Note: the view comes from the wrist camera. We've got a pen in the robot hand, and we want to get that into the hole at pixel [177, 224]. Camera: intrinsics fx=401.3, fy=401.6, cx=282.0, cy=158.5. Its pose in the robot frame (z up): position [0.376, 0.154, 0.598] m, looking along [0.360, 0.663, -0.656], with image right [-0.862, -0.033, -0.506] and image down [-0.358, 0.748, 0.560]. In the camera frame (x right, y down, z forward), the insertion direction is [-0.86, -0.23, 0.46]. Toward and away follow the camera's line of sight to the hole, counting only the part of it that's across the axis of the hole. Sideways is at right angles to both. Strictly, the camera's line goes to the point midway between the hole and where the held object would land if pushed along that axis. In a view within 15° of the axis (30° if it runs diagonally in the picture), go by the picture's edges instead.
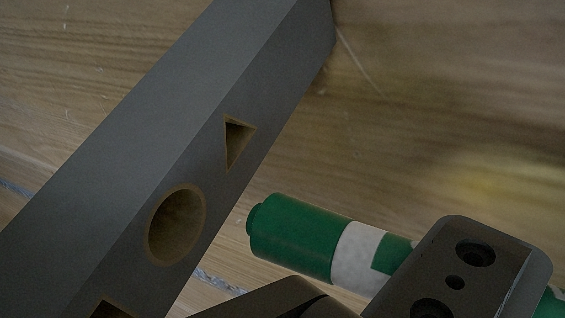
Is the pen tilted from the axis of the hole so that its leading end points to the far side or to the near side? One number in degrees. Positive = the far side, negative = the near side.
0
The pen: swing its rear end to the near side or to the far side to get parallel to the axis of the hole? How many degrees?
0 degrees
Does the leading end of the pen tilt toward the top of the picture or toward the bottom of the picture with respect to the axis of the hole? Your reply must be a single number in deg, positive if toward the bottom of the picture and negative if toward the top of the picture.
0
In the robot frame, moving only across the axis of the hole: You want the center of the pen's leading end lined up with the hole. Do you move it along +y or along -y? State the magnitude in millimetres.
2.0 mm -y
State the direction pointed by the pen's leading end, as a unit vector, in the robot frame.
[0.99, 0.17, -0.01]
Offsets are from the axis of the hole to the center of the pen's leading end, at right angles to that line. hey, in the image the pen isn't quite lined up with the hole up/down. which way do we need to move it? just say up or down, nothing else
down
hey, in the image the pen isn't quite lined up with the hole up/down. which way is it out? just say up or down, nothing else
up
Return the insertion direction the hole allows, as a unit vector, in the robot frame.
[0.99, 0.16, 0.00]
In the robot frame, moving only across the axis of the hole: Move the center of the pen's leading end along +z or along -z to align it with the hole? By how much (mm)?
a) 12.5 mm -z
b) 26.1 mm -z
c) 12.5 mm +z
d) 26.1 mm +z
c
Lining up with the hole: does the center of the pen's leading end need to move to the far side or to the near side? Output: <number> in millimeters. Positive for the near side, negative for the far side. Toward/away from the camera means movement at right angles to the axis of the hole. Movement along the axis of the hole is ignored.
8.7
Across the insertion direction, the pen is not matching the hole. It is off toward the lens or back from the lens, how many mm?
Back from the lens, 8.7 mm.
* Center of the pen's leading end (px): (255, 219)
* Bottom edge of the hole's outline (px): (162, 260)
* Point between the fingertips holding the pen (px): (471, 297)
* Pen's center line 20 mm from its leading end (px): (318, 242)
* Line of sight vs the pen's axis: 61 degrees
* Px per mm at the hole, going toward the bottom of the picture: 3.7
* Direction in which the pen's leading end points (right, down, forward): [-0.85, -0.23, 0.47]
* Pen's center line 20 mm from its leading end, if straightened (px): (319, 242)
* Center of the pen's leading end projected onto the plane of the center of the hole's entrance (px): (207, 201)
